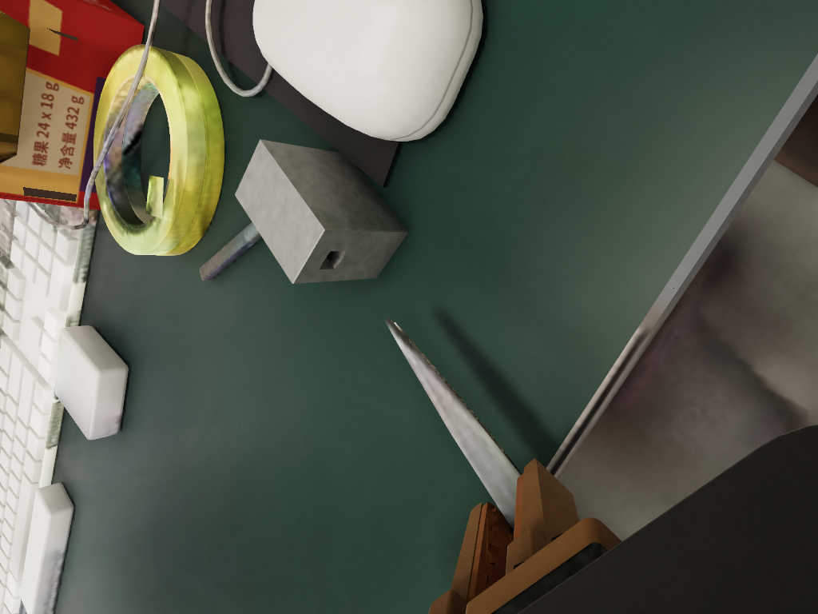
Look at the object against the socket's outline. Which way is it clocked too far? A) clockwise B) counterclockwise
A
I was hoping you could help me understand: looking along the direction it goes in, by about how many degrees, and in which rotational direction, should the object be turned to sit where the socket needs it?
28° counterclockwise
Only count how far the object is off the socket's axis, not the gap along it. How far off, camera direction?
2.2 mm too close to the camera.
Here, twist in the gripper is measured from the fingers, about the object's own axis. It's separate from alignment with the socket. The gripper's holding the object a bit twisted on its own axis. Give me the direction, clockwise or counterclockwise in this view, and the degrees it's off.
Clockwise, 15°
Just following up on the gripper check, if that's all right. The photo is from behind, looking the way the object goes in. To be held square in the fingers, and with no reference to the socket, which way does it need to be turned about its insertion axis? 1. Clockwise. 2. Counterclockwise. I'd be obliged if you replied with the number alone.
2
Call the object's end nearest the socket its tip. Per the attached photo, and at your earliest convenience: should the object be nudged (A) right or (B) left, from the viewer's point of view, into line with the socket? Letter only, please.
B
